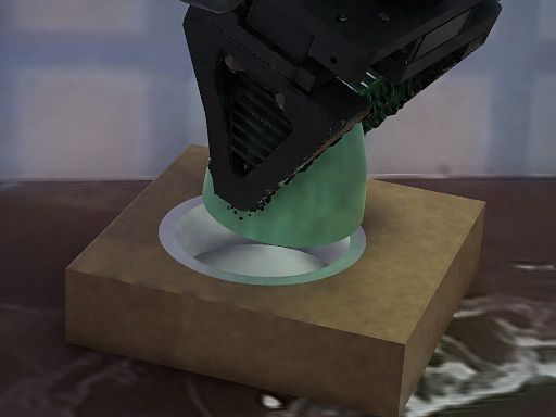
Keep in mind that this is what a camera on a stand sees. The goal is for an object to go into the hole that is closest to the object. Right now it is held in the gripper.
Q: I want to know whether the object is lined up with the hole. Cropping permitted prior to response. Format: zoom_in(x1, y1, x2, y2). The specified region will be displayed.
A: zoom_in(110, 60, 450, 400)
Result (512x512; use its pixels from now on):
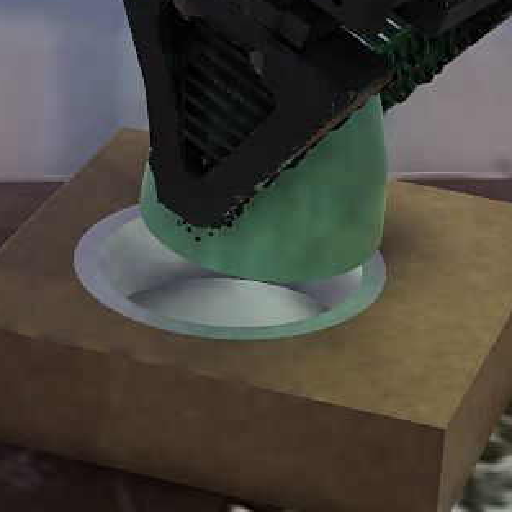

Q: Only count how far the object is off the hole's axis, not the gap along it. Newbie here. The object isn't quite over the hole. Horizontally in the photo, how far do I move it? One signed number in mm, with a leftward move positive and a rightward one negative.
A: +7 mm

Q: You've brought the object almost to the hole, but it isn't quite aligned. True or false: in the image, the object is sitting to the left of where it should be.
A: False

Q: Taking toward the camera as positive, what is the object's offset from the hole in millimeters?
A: -5 mm

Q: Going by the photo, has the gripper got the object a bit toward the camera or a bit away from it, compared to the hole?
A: A bit away from the camera, 5 mm.

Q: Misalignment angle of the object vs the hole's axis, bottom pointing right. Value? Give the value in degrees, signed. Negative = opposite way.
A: -4

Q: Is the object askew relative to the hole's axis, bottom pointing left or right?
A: Left

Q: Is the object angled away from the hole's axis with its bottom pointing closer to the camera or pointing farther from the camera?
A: Farther

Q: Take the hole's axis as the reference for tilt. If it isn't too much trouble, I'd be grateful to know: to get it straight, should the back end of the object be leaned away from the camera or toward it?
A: Away
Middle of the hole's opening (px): (230, 262)
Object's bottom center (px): (260, 216)
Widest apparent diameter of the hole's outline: 263 px
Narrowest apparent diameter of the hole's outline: 122 px
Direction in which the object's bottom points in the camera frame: [-0.13, 0.85, 0.51]
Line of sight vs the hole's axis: 63 deg
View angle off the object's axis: 60 deg
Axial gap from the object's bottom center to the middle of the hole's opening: 1.1 cm
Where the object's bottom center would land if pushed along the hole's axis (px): (258, 256)
